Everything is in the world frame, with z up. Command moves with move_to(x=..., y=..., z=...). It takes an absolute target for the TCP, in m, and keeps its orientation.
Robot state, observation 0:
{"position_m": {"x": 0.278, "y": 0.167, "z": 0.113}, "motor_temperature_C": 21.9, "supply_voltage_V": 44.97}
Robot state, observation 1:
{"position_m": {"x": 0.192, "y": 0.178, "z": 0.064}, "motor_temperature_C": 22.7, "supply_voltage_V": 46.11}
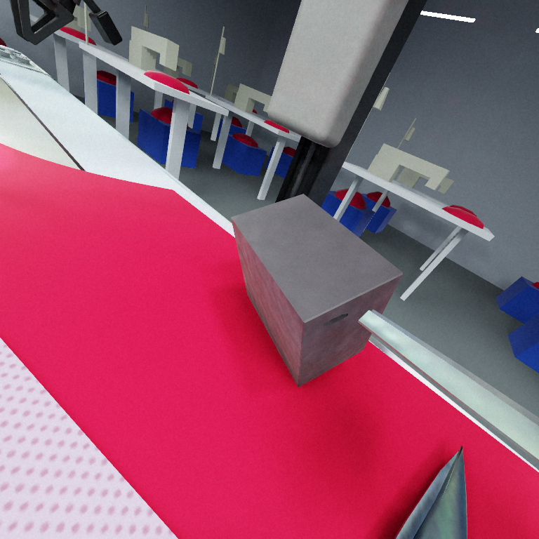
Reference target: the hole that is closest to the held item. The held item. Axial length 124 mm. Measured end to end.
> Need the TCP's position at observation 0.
{"x": 0.278, "y": 0.167, "z": 0.113}
